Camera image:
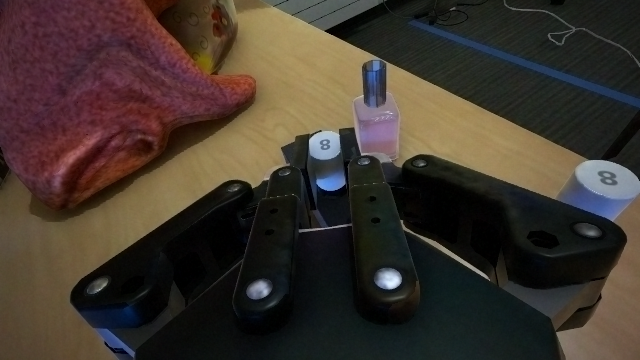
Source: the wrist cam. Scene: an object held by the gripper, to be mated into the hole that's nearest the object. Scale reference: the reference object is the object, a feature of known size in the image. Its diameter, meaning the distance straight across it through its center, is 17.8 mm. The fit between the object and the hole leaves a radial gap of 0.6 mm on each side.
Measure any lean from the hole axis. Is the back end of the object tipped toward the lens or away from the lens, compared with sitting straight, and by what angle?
Toward the lens, 9°
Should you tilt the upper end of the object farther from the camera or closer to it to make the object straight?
farther
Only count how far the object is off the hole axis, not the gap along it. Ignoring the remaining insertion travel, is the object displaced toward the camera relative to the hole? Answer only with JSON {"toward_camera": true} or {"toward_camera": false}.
{"toward_camera": true}
